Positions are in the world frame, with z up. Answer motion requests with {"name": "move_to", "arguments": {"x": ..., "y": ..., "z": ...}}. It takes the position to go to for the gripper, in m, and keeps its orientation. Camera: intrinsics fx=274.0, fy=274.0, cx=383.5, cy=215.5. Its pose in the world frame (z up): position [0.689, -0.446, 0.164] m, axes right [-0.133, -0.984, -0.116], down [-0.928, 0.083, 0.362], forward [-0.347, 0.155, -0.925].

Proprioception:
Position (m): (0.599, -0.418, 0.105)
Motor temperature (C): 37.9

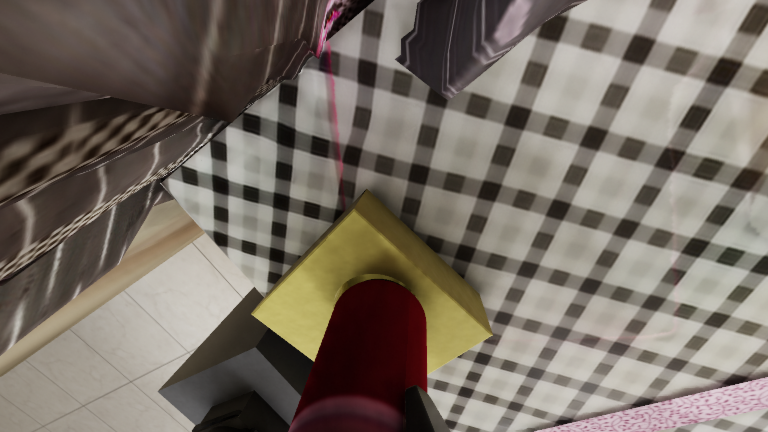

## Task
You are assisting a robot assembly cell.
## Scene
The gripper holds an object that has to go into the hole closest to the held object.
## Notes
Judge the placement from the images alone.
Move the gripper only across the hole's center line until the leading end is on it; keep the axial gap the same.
{"name": "move_to", "arguments": {"x": 0.597, "y": -0.415, "z": 0.105}}

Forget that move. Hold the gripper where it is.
{"name": "move_to", "arguments": {"x": 0.599, "y": -0.418, "z": 0.105}}
